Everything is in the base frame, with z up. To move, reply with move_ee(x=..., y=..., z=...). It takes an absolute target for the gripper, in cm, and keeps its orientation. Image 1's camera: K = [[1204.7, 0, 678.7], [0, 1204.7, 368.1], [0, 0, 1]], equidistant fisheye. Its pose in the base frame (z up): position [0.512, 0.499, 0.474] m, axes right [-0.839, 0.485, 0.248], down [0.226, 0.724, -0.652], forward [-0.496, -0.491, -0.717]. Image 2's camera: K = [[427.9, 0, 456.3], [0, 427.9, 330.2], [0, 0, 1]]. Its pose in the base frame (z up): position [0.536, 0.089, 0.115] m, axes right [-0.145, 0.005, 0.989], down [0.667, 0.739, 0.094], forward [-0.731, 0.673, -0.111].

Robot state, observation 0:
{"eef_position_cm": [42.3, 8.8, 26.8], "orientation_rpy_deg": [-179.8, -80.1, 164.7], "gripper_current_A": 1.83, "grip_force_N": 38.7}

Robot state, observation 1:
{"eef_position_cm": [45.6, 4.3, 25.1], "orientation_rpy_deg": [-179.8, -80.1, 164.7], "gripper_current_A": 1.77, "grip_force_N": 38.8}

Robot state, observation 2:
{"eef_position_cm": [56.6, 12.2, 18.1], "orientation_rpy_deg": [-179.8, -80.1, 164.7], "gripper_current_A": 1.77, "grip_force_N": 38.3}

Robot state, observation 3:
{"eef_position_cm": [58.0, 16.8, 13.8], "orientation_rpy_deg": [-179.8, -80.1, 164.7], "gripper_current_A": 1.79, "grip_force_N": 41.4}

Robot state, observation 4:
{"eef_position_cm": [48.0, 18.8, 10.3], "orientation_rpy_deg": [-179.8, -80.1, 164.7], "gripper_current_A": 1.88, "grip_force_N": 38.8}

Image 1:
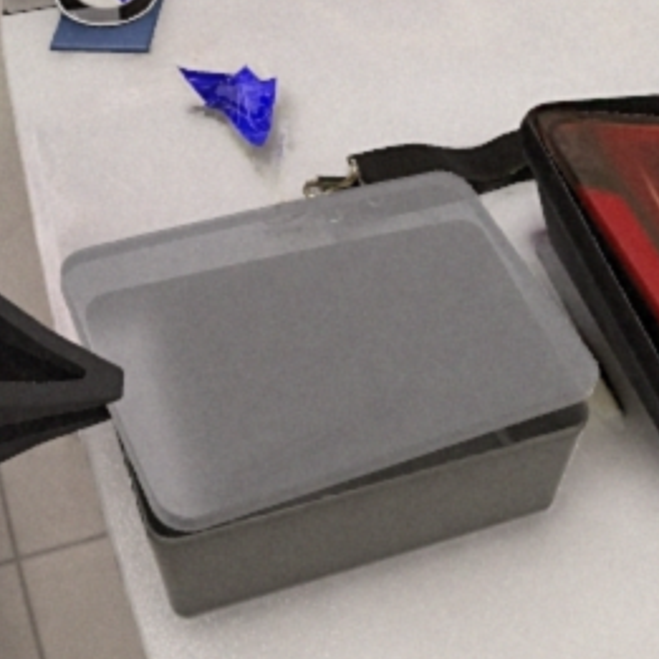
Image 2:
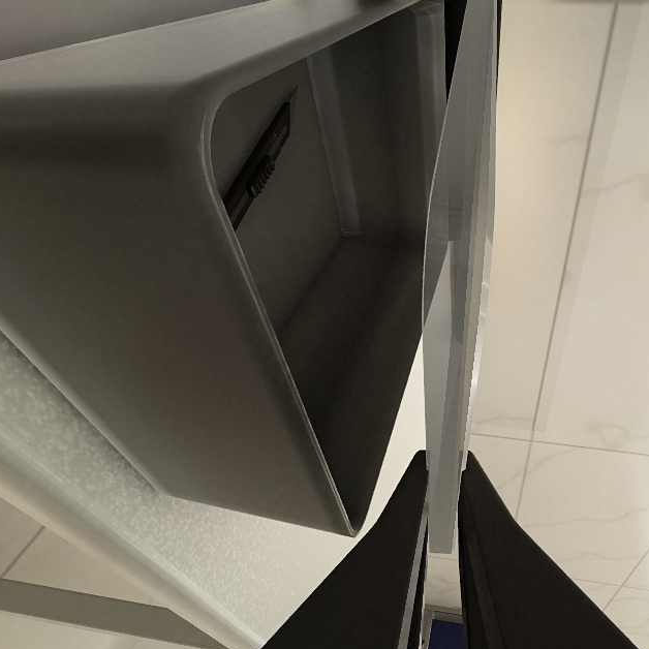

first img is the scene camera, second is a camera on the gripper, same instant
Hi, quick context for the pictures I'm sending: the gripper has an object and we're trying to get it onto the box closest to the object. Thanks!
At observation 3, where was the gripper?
[58.0, 16.8, 13.8]

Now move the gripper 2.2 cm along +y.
move_ee(x=48.0, y=21.0, z=10.3)
